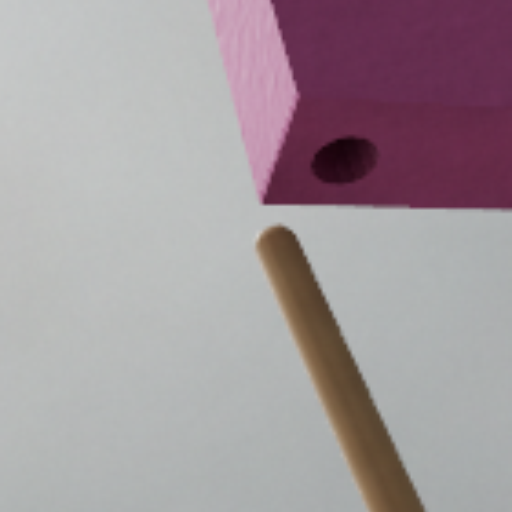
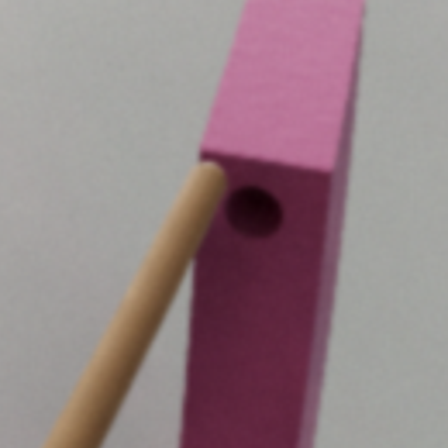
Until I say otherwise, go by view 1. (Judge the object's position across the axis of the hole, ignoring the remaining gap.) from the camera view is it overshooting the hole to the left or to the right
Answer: to the left
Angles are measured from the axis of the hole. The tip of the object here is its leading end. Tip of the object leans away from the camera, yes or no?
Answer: No
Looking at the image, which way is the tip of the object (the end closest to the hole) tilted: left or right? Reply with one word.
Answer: left
